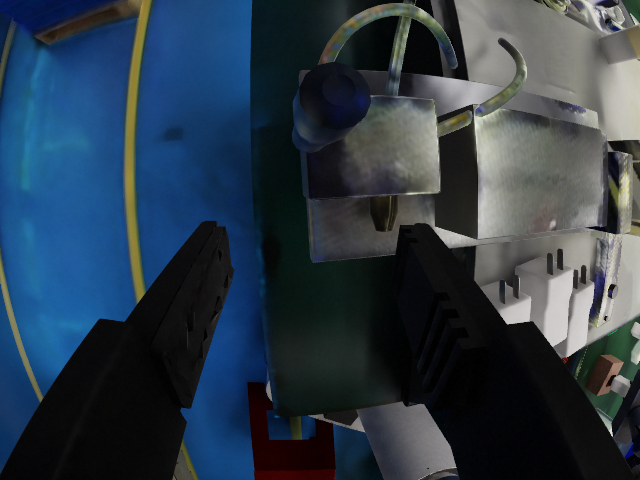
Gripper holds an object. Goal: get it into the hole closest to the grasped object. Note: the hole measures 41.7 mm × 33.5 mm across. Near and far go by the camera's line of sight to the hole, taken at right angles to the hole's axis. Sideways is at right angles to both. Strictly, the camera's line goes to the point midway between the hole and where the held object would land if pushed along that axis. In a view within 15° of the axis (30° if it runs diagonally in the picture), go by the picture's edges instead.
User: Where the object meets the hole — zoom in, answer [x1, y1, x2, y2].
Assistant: [540, 350, 640, 450]
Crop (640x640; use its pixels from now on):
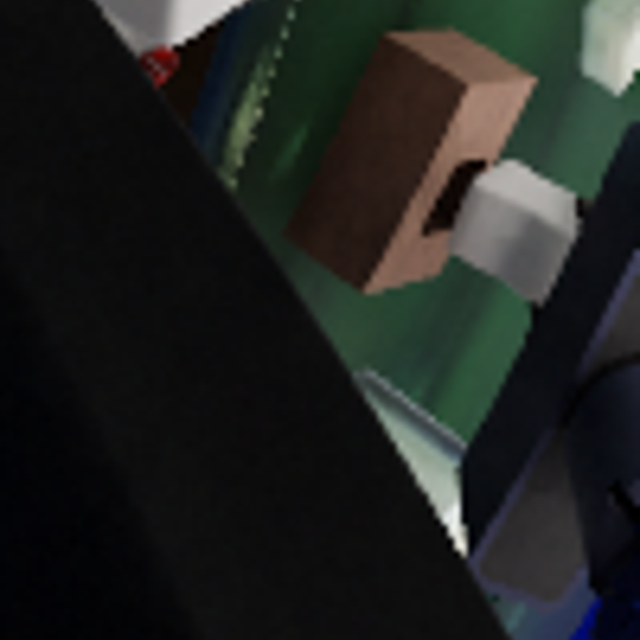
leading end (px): (476, 202)
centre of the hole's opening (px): (454, 197)
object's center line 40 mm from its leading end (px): (546, 242)
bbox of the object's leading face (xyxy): [441, 156, 509, 249]
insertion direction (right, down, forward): [-0.13, -0.18, 0.98]
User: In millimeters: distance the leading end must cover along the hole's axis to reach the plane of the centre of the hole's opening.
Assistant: Hard to tell at this size: roughly 0 to 80 mm. A closer look would help.
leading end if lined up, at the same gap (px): (470, 207)
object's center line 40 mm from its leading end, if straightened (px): (543, 247)
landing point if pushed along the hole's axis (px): (460, 192)
